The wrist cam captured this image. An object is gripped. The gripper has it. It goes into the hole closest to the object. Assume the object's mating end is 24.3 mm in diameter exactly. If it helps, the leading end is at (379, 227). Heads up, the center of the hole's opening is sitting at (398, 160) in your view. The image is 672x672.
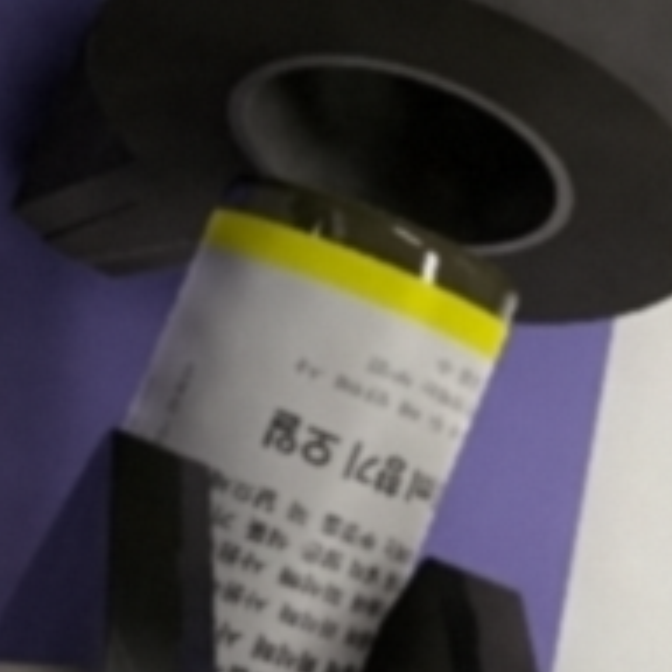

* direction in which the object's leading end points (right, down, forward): [0.37, -0.92, 0.14]

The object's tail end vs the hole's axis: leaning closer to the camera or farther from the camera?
farther
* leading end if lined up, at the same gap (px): (375, 227)
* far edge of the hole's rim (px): (375, 230)

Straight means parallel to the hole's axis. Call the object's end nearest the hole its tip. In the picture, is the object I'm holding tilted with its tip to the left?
No

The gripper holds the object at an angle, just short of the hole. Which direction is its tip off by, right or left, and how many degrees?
Right, 3 degrees
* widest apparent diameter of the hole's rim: 327 px
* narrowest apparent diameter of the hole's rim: 156 px
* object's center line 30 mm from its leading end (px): (228, 599)
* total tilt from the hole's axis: 20°
